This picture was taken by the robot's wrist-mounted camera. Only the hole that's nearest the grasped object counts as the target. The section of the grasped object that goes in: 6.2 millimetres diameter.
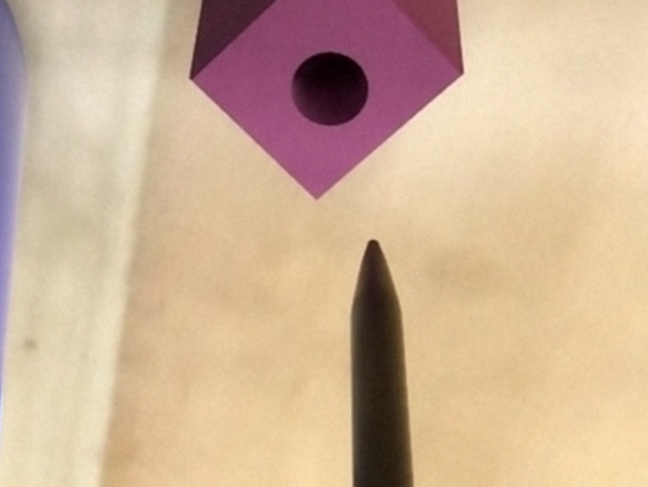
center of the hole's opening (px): (329,89)
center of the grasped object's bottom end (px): (373,245)
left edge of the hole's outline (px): (290,88)
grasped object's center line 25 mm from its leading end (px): (377,330)
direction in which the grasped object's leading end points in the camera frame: [-0.01, -0.57, 0.82]
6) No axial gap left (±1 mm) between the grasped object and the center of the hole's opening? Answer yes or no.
no
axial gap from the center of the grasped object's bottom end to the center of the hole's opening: 25.5 mm
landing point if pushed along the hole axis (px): (372,152)
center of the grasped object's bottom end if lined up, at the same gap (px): (326,179)
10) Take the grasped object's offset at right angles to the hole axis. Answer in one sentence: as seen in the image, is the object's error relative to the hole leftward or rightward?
Its error is rightward.
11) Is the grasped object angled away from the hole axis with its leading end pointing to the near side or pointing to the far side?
far side
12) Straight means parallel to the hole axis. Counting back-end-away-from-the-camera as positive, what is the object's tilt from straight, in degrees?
-7 degrees
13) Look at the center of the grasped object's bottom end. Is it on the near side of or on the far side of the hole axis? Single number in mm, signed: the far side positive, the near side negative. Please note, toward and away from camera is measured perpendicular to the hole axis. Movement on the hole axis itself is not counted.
+9.0
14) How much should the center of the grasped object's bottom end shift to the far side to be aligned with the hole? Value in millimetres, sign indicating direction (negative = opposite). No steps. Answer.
-9.0
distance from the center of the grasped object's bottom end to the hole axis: 10.8 mm
